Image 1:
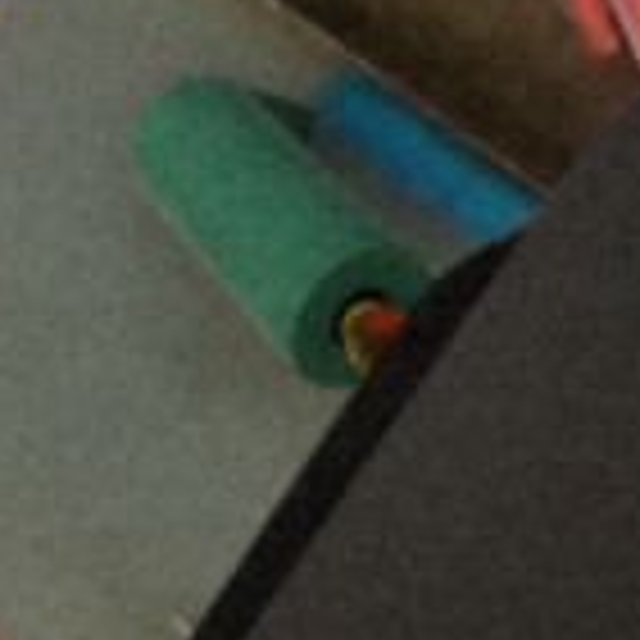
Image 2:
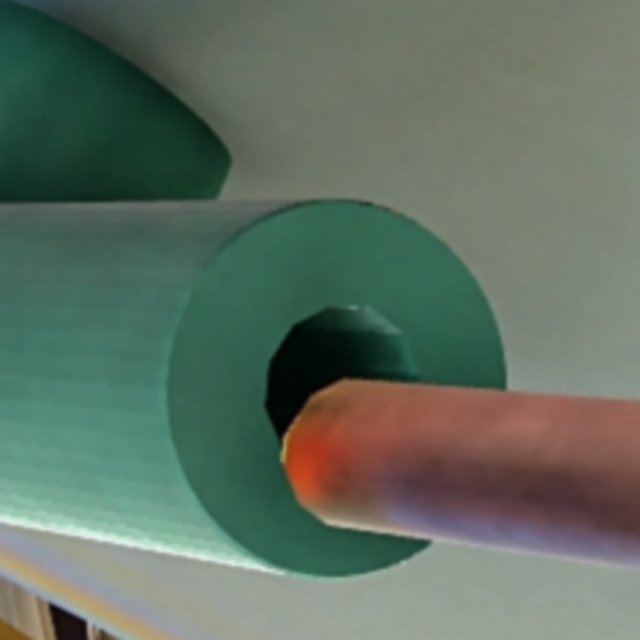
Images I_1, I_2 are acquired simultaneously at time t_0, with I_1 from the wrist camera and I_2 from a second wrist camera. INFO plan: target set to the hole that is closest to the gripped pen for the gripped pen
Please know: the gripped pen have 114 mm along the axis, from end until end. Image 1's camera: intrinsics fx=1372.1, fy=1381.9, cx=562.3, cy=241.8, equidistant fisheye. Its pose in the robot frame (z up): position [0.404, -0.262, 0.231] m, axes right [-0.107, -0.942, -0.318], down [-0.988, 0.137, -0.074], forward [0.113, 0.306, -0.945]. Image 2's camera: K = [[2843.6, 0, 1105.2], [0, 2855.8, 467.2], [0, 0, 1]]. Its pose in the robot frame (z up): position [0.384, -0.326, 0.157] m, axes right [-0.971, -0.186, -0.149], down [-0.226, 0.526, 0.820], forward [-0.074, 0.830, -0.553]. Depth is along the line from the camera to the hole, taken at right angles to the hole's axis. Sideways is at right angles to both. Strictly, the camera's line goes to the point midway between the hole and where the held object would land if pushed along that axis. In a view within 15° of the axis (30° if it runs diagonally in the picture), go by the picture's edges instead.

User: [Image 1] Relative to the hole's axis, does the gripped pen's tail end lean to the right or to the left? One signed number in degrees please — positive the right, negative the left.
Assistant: -1
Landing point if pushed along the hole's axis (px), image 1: [344, 303]
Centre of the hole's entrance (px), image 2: [344, 390]
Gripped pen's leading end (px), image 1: [360, 320]
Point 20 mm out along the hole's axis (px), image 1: [447, 404]
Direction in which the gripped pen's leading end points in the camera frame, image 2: [-0.70, -0.06, 0.71]
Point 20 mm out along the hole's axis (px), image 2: [525, 405]
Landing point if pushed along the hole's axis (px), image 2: [289, 446]
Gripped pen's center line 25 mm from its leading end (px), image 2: [568, 477]
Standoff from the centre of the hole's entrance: 4.1 mm
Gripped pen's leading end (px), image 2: [323, 450]
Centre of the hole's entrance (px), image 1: [363, 318]
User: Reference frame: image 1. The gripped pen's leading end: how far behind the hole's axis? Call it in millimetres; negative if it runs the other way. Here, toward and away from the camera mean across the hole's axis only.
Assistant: -4.8
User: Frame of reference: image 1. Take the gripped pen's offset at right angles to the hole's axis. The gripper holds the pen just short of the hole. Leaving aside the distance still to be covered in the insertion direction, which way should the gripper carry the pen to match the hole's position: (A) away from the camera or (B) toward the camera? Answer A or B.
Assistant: A
